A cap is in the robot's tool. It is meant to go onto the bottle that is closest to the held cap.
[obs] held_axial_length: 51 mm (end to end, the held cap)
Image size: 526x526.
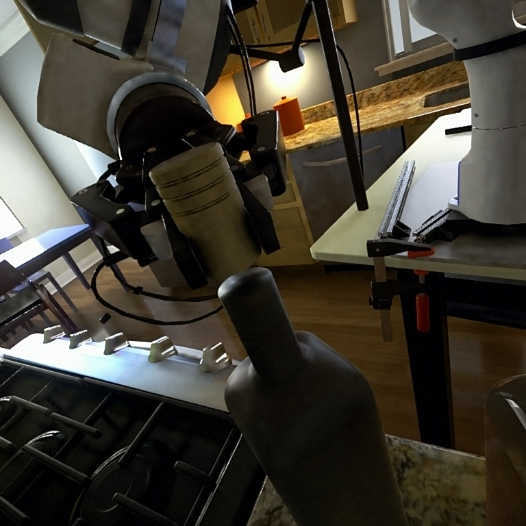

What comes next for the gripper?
Shift the cap 0.8 mm right. Then guide it straight on.
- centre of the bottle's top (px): (244, 283)
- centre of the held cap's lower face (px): (232, 260)
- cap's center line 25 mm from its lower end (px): (210, 213)
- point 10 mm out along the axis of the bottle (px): (237, 267)
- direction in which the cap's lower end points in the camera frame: [0.34, 0.81, 0.48]
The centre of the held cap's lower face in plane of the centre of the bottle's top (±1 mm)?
no
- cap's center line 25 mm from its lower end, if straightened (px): (211, 213)
